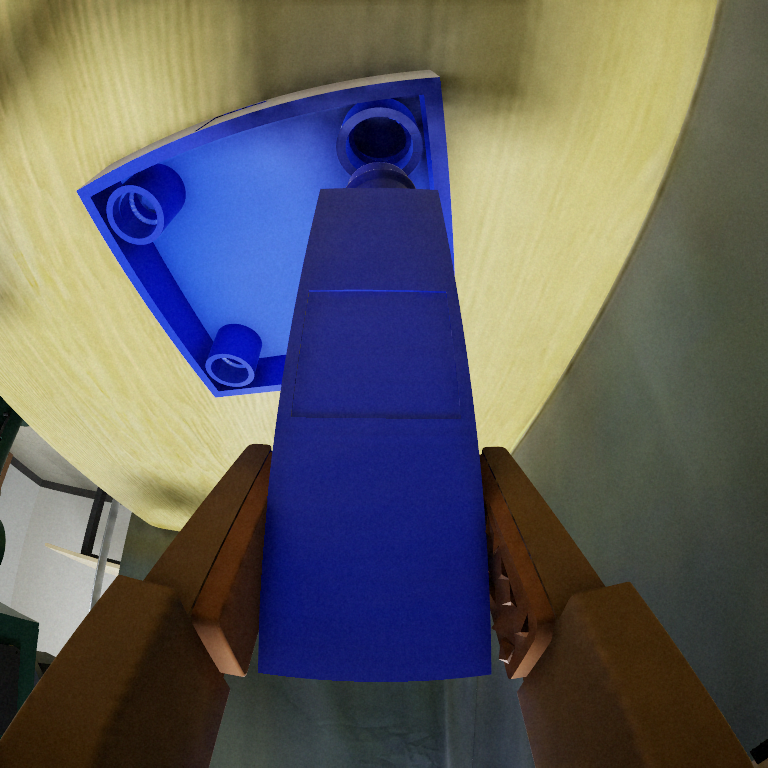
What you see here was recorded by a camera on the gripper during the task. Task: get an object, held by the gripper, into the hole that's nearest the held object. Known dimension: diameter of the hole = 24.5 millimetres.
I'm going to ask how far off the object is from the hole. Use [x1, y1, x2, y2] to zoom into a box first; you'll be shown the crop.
[190, 0, 600, 410]
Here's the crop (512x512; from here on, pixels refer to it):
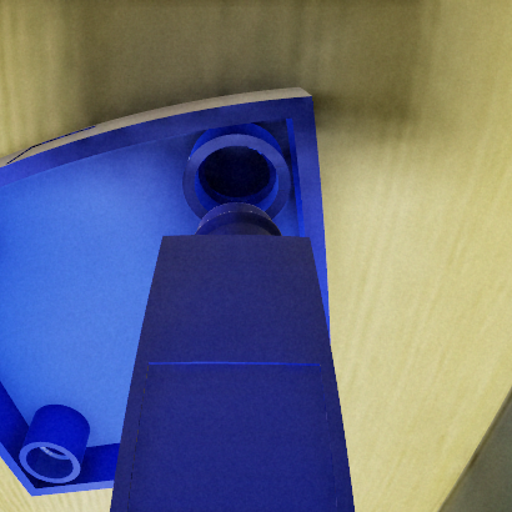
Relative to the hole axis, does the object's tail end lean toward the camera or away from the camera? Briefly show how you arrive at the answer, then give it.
If it were straight, the object would be seen about 23° from end-on
It's seen about 31° from end-on
Its tail end leans 31 - 23 = 8° away from the camera, so its leading end points toward the camera
So: away
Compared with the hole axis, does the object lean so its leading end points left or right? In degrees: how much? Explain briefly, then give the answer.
Leading end at (236, 234)
50 mm back along its center line: (233, 373)
If it were straight, that would be at (235, 346)
The difference has a component of 1.6 px left
At about 5.59 px/mm, that's 1.6 / 5.59 = 0.3 mm
Its tail end leans asin(0.3 / 50) = 0° that way
So: 0°
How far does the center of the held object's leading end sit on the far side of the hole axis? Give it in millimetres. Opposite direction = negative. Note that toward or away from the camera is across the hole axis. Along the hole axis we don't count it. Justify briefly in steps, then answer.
Leading end at (236, 234), hole at (236, 184)
Gap along the axis ≈ 23.7 mm
Pushed straight in, it lands at (236, 205)
Its miss has a component of 21.4 px away from the camera
Scale that way ≈ 3.04 px/mm
Offset = 21.4 / 3.04 = 7.0 mm
So: 7.0
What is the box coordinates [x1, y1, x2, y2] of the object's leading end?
[196, 201, 275, 265]
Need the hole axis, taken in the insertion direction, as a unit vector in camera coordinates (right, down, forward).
[-0.01, -0.79, 0.61]
